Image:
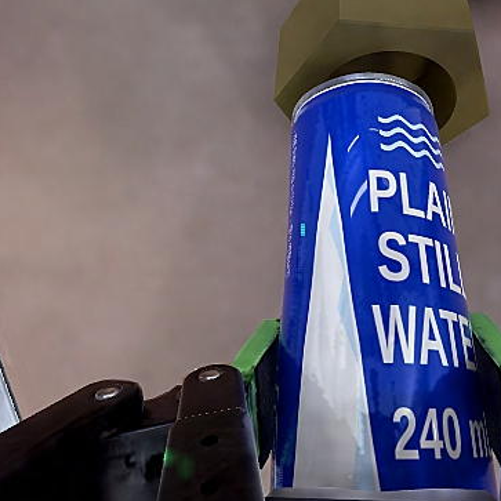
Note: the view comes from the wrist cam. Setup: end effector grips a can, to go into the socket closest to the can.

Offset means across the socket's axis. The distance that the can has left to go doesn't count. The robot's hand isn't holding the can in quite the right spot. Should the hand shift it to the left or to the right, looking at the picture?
It should shift it to the right.
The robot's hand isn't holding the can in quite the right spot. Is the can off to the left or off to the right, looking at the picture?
It's off to the left.
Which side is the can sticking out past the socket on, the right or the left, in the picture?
left
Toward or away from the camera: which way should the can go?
Away from the camera
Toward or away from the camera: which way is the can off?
Toward the camera
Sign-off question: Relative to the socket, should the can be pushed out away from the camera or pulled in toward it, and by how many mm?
Out away from the camera, 5 mm
